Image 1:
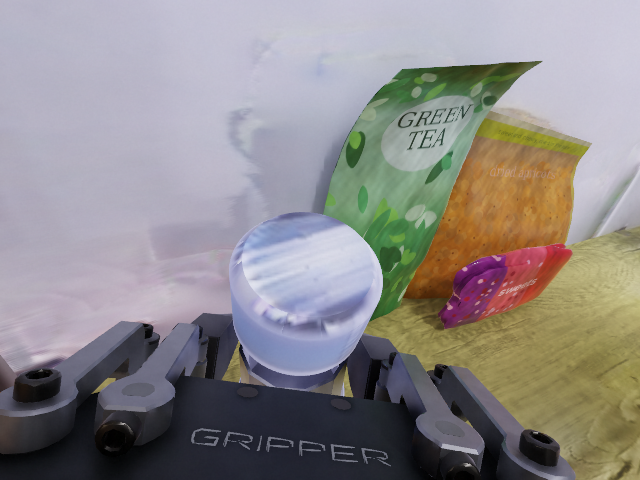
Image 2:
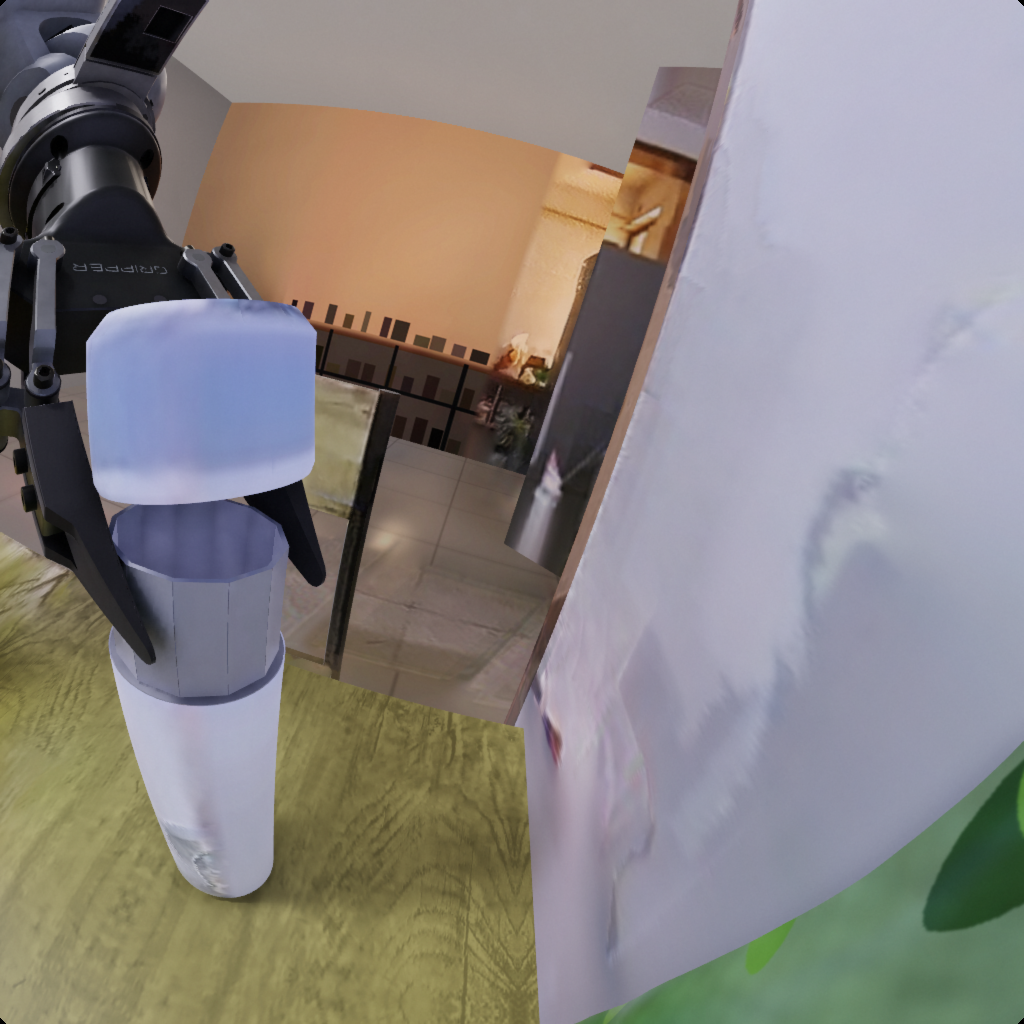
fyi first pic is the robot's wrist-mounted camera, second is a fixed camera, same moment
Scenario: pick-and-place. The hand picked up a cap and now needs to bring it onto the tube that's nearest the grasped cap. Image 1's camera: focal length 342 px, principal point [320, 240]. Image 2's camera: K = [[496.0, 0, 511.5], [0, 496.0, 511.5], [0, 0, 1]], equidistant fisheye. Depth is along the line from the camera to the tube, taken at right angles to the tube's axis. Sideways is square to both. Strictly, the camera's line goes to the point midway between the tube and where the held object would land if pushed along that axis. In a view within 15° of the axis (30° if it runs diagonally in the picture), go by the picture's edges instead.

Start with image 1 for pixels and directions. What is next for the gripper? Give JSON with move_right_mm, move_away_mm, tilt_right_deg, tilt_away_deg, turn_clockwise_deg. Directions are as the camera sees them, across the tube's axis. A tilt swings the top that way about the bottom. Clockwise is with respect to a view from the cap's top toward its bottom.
{"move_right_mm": -0.7, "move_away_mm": -2.1, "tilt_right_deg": -4, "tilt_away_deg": 13, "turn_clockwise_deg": 0}

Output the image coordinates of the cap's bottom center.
[298, 312]

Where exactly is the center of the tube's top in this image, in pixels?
[295, 342]

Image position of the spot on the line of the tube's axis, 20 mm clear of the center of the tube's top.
[297, 308]

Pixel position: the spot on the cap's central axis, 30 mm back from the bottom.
[308, 267]

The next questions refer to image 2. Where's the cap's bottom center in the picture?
[204, 473]

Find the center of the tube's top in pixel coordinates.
[197, 531]

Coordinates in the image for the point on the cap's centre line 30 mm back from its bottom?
[201, 335]

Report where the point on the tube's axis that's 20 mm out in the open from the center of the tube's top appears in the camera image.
[204, 450]

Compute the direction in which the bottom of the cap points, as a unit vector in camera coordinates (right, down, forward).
[-0.07, 0.96, 0.28]

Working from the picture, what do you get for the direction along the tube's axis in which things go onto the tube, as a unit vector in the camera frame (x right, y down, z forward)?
[-0.30, 0.91, 0.30]

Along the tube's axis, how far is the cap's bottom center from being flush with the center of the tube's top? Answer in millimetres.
15.3 mm

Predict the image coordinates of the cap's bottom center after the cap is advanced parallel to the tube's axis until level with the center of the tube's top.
[199, 536]

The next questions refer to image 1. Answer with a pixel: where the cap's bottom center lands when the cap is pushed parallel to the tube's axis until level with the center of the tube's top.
[297, 338]

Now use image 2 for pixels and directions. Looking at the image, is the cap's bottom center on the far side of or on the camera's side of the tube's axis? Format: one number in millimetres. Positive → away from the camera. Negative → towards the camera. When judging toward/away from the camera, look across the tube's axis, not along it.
-2.2

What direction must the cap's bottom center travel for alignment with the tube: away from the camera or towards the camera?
Away
